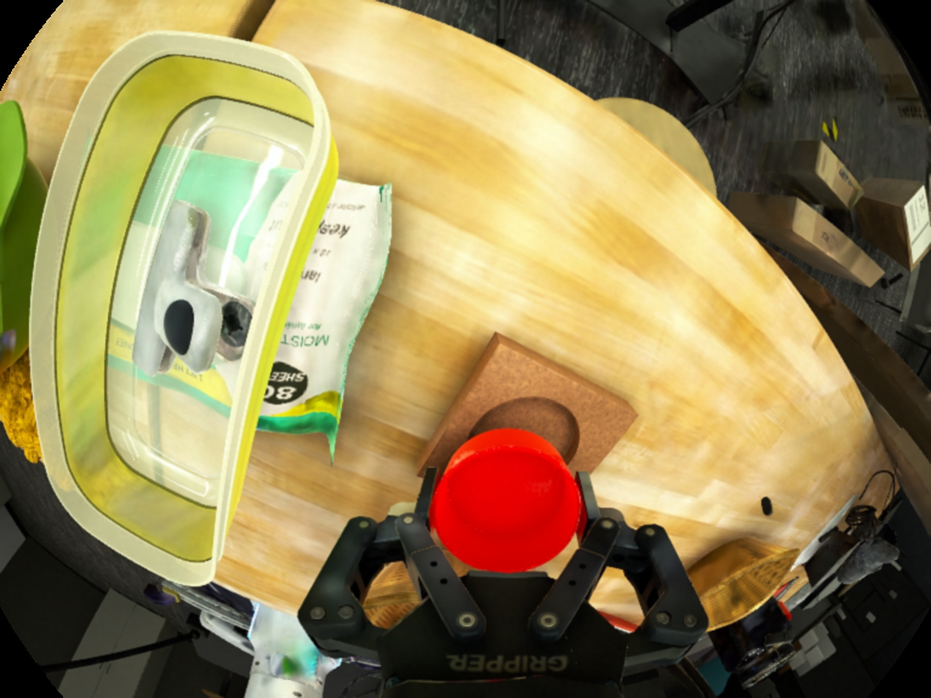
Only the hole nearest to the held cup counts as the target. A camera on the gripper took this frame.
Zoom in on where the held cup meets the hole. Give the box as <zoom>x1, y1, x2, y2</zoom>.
<zoom>370, 340, 630, 600</zoom>
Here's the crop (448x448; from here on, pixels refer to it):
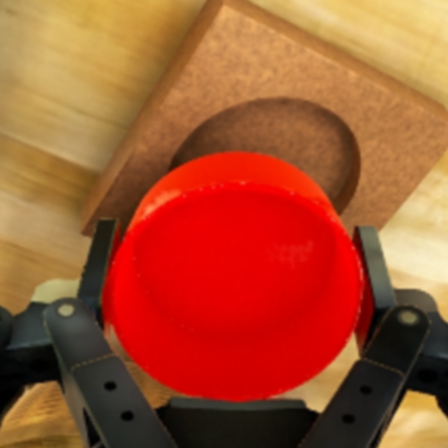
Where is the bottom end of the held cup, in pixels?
[234, 251]
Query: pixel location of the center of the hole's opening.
[265, 184]
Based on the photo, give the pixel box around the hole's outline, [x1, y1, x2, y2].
[165, 97, 360, 256]
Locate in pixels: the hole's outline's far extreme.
[280, 252]
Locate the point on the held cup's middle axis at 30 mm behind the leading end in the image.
[236, 295]
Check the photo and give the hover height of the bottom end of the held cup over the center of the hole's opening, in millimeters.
30 mm
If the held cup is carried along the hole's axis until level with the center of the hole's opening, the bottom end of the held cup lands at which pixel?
[223, 196]
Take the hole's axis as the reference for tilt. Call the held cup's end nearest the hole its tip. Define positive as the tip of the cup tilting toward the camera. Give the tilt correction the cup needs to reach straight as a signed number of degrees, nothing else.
20
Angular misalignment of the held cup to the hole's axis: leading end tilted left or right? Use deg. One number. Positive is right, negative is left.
3
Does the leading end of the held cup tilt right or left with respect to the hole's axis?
Right
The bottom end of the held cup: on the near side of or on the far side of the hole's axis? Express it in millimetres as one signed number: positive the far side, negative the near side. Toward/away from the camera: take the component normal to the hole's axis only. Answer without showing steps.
1
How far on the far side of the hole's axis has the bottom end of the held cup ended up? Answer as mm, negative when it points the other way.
1
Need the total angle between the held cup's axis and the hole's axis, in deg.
20°
